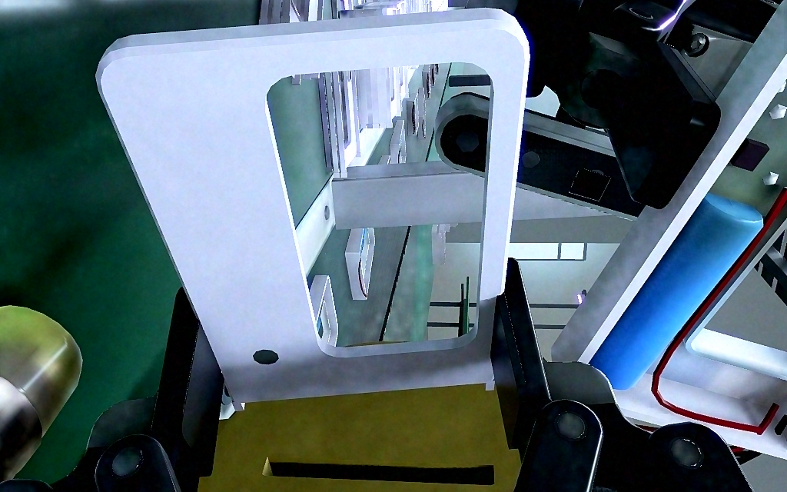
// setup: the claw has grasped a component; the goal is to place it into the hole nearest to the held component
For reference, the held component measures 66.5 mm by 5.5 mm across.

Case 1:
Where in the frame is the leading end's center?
(364,392)
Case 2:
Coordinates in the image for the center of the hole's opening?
(376,470)
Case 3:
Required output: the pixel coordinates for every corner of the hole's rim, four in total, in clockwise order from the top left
(267,456), (493,465), (494,485), (261,475)
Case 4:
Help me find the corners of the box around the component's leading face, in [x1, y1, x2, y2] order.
[235, 373, 493, 411]
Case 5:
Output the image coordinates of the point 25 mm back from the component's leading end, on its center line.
(355,332)
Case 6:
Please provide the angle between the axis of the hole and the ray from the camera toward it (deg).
35
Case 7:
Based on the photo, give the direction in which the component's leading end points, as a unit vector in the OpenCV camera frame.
[0.05, 0.71, 0.70]
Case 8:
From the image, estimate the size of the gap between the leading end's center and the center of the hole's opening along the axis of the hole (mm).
34
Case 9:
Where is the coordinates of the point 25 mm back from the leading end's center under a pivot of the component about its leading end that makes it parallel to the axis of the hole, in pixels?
(353,320)
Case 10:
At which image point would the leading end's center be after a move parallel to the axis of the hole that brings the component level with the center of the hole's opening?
(376,469)
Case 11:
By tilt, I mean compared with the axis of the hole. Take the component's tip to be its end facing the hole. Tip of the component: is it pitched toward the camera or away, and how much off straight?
Away, 9°
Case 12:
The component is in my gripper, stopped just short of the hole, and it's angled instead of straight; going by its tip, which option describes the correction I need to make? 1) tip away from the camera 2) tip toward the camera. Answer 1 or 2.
2
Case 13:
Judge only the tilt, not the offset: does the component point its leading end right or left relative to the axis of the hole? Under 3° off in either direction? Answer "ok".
ok
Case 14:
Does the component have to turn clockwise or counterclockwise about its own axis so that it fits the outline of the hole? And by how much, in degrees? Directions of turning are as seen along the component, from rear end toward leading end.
9° clockwise
